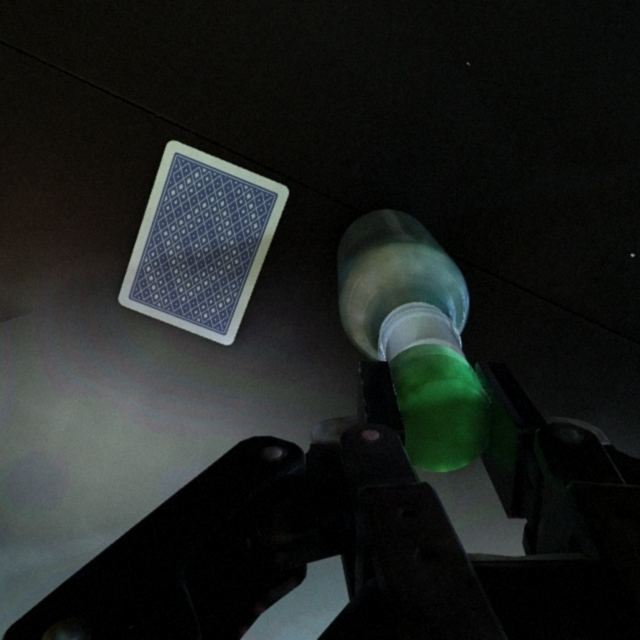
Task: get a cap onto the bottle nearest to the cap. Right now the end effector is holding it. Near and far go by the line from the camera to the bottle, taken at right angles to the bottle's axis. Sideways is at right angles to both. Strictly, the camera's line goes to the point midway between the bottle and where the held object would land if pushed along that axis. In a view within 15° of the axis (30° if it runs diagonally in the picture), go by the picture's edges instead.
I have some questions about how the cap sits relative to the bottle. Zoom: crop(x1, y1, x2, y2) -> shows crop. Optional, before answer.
crop(350, 320, 500, 470)
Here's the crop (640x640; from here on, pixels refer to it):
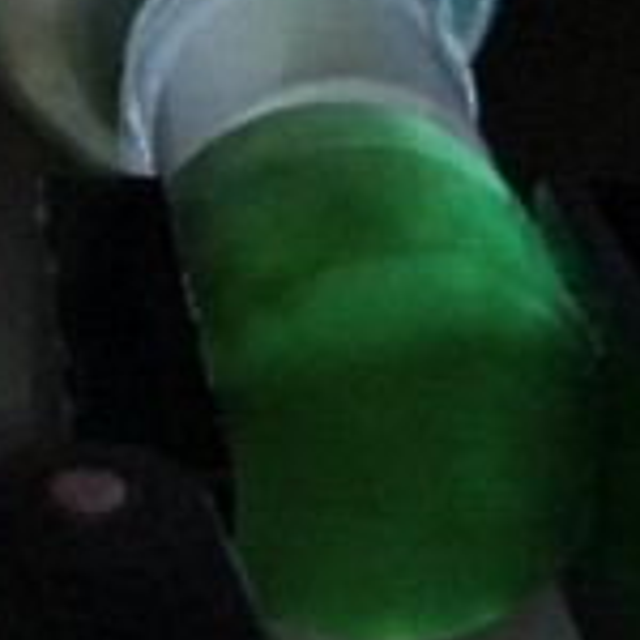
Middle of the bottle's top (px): (341, 235)
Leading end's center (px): (326, 285)
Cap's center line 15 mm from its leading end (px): (368, 397)
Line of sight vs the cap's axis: 27°
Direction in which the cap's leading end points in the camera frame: [-0.01, -0.33, 0.94]
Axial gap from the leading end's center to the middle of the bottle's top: 1.0 mm
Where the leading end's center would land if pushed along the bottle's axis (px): (324, 279)

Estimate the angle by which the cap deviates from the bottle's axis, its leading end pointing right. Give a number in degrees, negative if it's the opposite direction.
-1

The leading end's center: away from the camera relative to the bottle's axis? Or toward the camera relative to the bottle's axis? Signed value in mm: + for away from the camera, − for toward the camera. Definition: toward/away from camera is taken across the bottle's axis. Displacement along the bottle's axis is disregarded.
+2.4

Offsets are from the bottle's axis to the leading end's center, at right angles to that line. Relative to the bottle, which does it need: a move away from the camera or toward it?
toward
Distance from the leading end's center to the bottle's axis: 3.1 mm
